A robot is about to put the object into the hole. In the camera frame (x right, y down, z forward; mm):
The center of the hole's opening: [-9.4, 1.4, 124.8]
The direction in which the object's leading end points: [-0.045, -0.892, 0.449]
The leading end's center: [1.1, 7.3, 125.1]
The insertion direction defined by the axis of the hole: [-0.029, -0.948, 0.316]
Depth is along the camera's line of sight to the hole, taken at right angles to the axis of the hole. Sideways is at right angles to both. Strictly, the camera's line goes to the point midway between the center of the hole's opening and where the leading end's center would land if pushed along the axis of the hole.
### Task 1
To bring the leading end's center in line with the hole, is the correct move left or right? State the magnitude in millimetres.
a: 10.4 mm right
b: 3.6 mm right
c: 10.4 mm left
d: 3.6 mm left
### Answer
c
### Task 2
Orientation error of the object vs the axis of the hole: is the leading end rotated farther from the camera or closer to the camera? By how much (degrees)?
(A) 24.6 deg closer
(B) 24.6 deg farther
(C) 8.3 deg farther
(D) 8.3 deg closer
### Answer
C
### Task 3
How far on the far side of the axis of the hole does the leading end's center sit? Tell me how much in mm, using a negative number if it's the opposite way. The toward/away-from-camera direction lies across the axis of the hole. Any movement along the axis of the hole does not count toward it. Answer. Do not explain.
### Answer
1.8
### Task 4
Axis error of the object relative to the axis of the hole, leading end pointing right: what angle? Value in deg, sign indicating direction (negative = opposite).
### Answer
-0.7
